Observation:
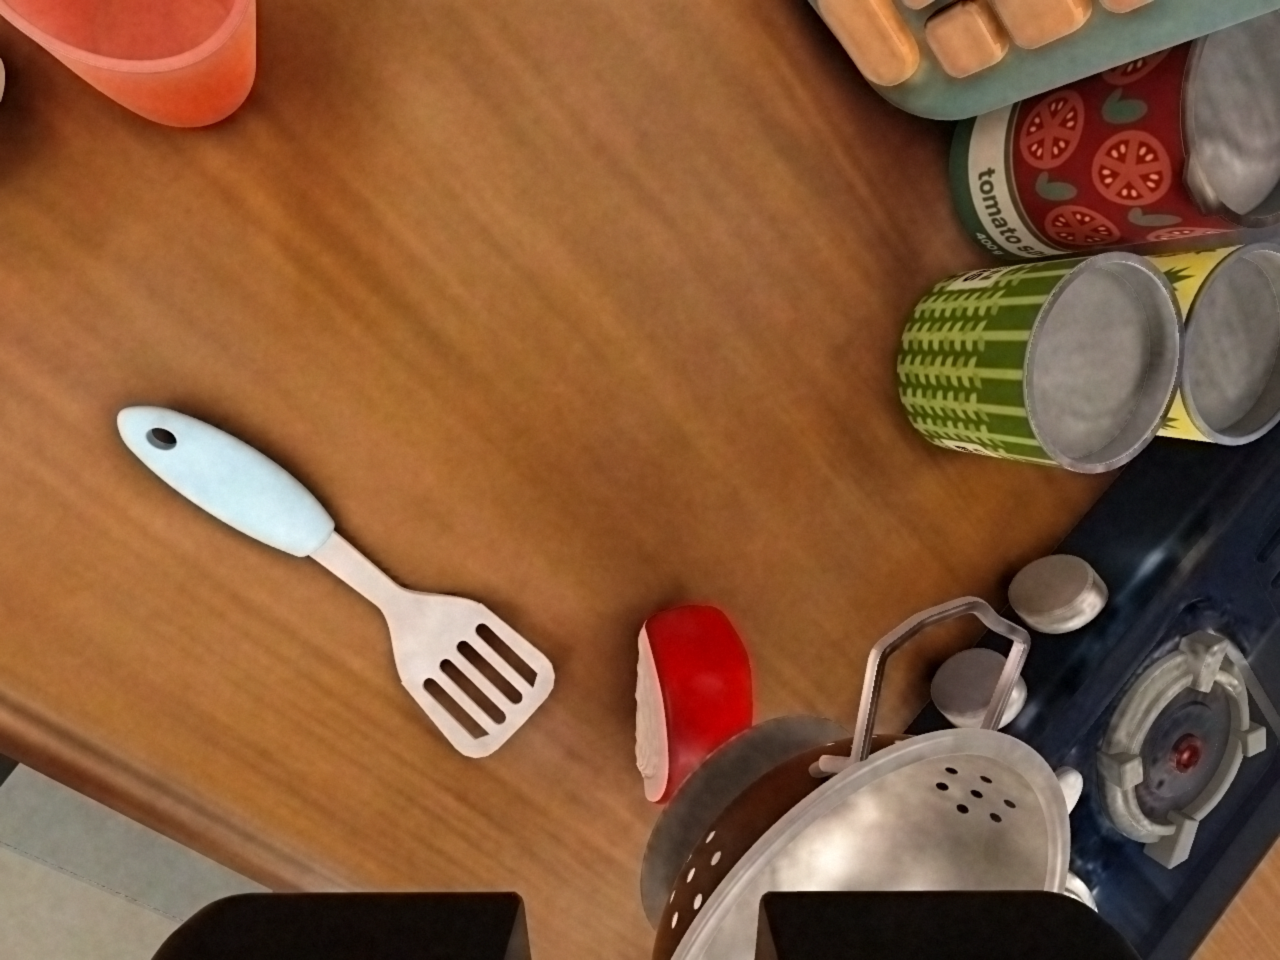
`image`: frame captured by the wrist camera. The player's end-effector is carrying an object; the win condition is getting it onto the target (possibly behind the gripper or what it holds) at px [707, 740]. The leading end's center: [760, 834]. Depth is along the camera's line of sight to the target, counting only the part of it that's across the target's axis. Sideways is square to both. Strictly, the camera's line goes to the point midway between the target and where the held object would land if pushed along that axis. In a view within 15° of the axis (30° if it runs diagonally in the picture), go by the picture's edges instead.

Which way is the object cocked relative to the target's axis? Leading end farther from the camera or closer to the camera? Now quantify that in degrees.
Closer, 7 degrees
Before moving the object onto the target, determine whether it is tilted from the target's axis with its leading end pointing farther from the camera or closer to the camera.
Closer
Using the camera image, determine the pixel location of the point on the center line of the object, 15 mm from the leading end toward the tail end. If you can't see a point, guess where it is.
[802, 883]
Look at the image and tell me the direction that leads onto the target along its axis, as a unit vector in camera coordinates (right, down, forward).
[-0.35, -0.18, 0.92]
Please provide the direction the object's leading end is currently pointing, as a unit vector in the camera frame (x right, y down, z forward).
[-0.43, -0.26, 0.86]
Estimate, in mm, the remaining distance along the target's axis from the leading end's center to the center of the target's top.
38.8 mm
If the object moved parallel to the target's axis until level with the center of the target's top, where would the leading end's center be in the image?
[688, 746]
